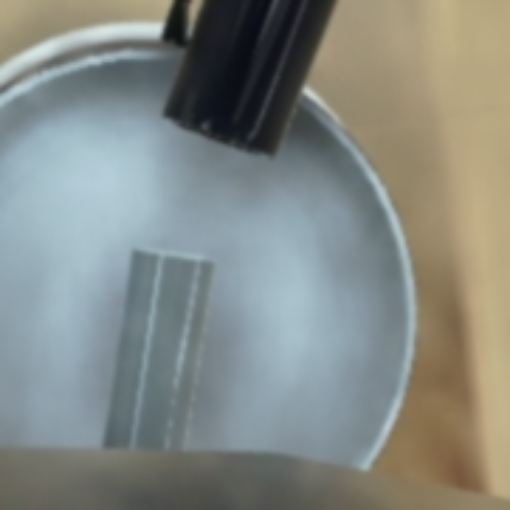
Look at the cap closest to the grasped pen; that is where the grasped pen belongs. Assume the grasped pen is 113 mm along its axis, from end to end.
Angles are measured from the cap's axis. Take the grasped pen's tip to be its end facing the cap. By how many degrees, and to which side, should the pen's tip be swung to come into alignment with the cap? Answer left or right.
12 degrees, right
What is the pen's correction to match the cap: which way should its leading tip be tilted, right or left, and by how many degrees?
Right, 12 degrees
